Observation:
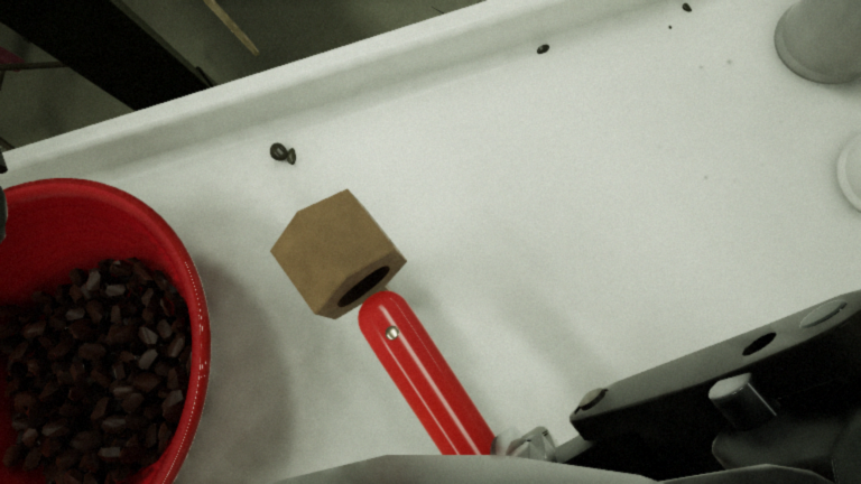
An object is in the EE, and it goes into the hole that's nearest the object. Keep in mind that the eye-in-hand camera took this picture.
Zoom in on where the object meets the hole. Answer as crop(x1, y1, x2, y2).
crop(270, 254, 500, 484)
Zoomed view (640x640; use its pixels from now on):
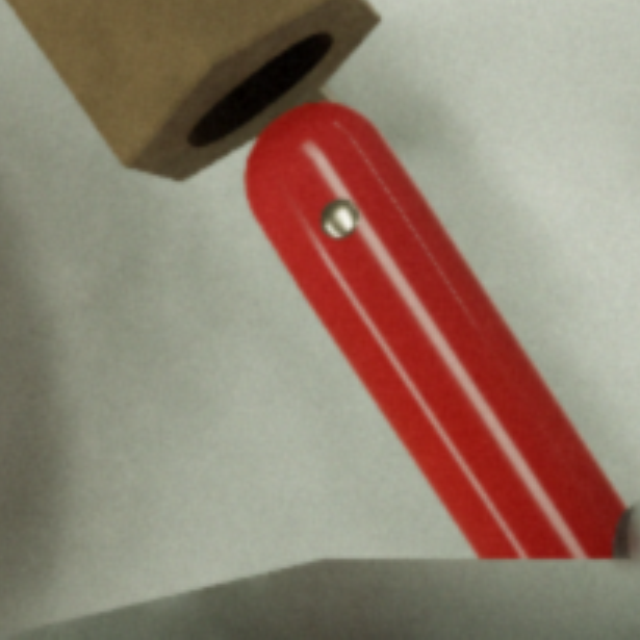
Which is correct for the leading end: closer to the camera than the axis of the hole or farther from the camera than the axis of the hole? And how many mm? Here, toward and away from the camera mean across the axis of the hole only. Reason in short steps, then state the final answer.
Leading end at (282, 119), hole at (261, 90)
Gap along the axis ≈ 4.0 mm
Pushed straight in, it lands at (263, 94)
Its miss has a component of 4.0 px farther from the camera
Scale that way ≈ 2.41 px/mm
Offset = 4.0 / 2.41 = 1.7 mm
=> Farther, 1.7 mm
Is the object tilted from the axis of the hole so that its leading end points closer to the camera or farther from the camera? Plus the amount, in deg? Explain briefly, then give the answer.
If it were straight, the object would be seen about 75° from end-on
It's seen about 65° from end-on
Its back end leans 75 - 65 = 10° closer to the camera, so its leading end points farther from the camera
=> Farther, 10°
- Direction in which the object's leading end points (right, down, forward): [-0.55, -0.71, 0.44]
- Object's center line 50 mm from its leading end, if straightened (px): (546, 470)
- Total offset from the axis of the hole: 1.7 mm
